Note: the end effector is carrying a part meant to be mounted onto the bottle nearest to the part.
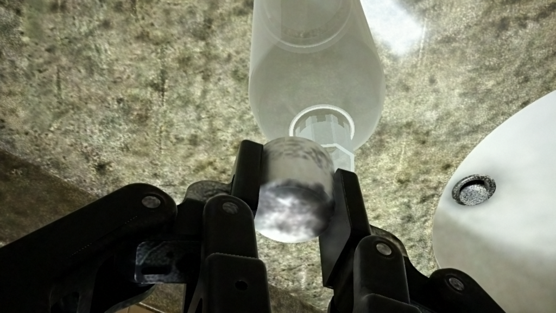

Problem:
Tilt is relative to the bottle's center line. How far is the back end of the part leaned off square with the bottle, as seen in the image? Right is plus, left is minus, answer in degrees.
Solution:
-4°
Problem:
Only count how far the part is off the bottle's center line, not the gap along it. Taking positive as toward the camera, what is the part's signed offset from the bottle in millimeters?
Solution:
+14.1 mm
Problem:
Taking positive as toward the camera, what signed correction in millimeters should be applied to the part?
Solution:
-14.1 mm
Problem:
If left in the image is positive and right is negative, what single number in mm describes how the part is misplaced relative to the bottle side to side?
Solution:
+12.2 mm
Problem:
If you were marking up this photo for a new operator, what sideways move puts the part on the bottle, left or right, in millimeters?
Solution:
Right, 12.2 mm
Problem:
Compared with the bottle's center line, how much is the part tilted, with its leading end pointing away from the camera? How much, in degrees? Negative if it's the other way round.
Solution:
2
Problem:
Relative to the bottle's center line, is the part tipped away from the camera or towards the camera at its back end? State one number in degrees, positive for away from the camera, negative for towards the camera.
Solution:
-2
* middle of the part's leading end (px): (292, 170)
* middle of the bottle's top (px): (326, 166)
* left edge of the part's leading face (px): (252, 171)
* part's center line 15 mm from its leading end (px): (290, 199)
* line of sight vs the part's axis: 40 deg
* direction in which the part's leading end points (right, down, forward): [0.07, -0.61, 0.79]
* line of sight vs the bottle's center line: 42 deg
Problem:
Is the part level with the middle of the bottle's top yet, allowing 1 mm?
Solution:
no
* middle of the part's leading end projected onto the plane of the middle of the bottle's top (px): (291, 140)
